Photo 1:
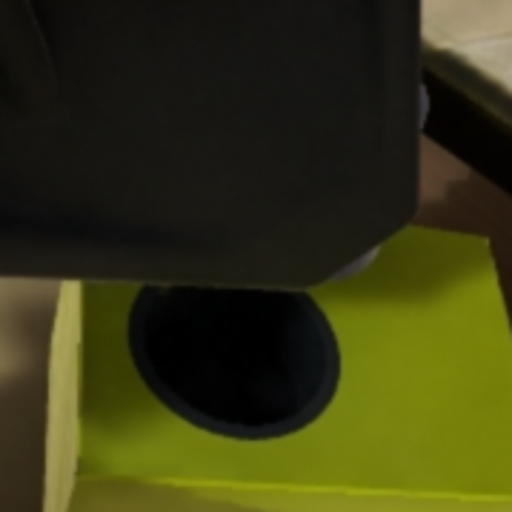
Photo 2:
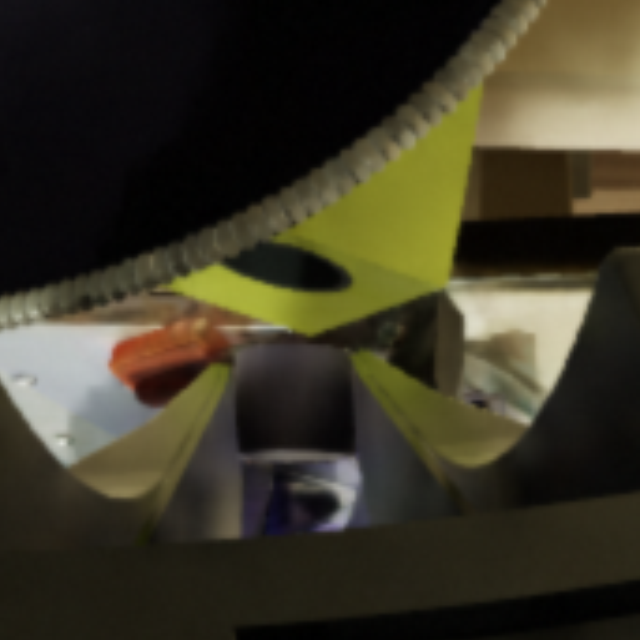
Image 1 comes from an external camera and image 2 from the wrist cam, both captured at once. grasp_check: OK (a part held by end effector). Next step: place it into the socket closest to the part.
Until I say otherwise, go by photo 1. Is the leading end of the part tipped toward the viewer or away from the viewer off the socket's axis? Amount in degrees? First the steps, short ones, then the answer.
If it were straight, the part would be seen about 46° from end-on
It's seen about 55° from end-on
Its rear end leans 55 - 46 = 9° away from the viewer, so its leading end points toward the viewer
Answer: Toward, 9°

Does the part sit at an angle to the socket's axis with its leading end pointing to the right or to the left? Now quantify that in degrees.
Right, 8°

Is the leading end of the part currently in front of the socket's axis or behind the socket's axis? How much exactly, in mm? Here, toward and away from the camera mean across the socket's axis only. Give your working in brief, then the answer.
Photo 1: leading end at [286, 218], socket at [237, 342]
Photo 2: leading end at [295, 356], socket at [280, 266]
Let g be the gap along the axis, d the offset away from photo 1's camera, and s the offset to the right in photo 1
s ≈ -0.9 mm
In photo 1 it looks 12.3 mm out along the axis: 0.61 g + 0.79 d + 0.01 s = 12.3
In photo 2 it looks 12.3 mm out along the axis: 0.96 g + 0.2 d + 0.22 s = 12.3
Solving: g = 11.6 mm, d = 6.6 mm
Answer: Behind, 6.6 mm
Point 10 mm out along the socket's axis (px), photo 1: [267, 281]
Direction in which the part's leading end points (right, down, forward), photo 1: [-0.22, 0.67, 0.71]
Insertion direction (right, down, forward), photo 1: [-0.31, 0.50, 0.81]
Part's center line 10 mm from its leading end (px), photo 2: [294, 423]
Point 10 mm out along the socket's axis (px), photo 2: [264, 331]
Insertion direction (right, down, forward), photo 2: [0.22, -0.92, 0.33]
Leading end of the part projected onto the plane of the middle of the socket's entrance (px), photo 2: [313, 282]
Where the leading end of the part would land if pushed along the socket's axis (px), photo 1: [250, 294]

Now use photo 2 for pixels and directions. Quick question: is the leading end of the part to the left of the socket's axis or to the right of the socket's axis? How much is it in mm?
Right, 5.3 mm
